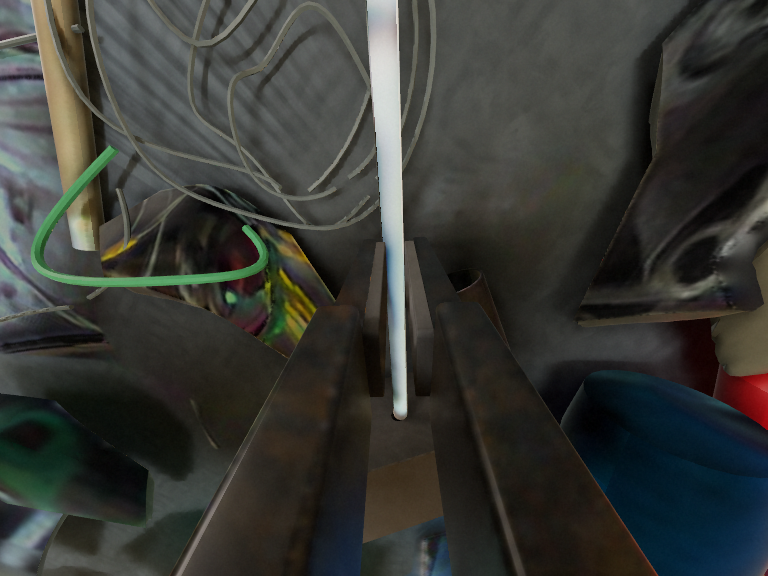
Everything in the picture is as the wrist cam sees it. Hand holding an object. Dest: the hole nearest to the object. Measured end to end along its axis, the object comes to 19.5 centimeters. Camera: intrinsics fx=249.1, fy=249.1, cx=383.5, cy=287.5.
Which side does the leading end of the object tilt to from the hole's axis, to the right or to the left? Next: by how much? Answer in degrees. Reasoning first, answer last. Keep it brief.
Leading end at (400, 414)
50 mm back along its center line: (397, 349)
If it were straight, that would be at (389, 336)
The difference has a component of 6.0 px to the right
At about 2.02 px/mm, that's 6.0 / 2.02 = 3.0 mm
Its back end leans asin(3.0 / 50) = 3° that way, so its leading end points to the left
=> 3° left
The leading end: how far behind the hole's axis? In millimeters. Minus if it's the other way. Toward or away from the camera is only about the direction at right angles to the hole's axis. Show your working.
Leading end at (400, 414), hole at (398, 415)
Gap along the axis ≈ 1.7 mm
Pushed straight in, it lands at (400, 416)
Its miss has a component of 1.7 px toward the viewer
Scale that way ≈ 1.35 px/mm
Offset = 1.7 / 1.35 = 1.3 mm
=> -1.3
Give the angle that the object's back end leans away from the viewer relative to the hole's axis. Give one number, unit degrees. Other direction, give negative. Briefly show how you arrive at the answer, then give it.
If it were straight, the object would be seen about 46° from end-on
It's seen about 33° from end-on
Its back end leans 46 - 33 = 13° toward the viewer, so its leading end points away from the viewer
=> -13
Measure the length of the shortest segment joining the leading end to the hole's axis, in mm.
1.8
